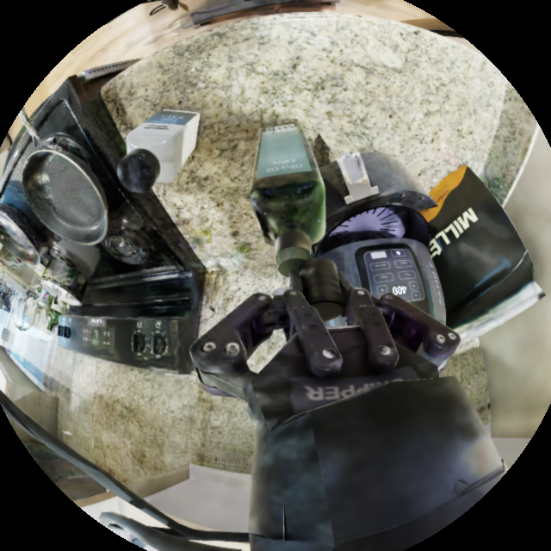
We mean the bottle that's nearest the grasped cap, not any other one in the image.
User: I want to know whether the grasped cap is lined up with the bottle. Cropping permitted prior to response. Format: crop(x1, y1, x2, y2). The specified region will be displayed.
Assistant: crop(260, 220, 380, 340)
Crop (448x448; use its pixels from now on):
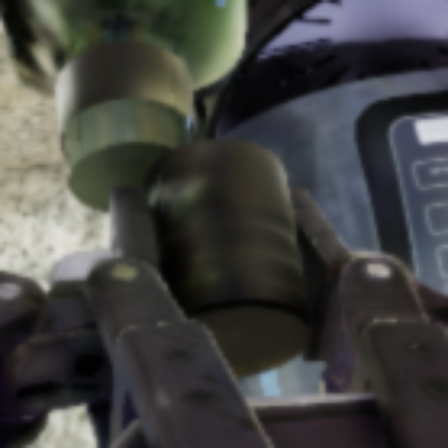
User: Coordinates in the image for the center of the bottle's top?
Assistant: [131, 180]
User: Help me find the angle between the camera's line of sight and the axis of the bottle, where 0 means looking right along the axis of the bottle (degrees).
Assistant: 56
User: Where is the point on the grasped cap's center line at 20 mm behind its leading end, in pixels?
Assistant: [223, 267]
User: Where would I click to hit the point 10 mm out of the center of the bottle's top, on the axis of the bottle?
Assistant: [134, 220]
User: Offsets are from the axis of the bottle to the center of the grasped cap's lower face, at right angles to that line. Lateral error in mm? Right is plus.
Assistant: 17.2 mm
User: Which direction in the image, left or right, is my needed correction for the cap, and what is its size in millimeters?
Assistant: Left, 17.2 mm
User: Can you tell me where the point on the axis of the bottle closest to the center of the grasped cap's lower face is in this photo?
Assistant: [132, 198]
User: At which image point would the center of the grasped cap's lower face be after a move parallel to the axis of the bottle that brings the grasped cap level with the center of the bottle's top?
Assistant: [210, 170]
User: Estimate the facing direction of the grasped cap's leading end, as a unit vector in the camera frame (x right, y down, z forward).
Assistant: [0.02, -0.79, 0.61]
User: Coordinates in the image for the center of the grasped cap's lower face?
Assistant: [213, 188]
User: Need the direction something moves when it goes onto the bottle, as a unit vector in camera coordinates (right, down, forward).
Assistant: [-0.01, -0.84, 0.54]
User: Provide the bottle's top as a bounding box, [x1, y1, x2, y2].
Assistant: [67, 141, 195, 214]
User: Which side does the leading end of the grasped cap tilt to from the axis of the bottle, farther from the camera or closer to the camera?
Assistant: Farther
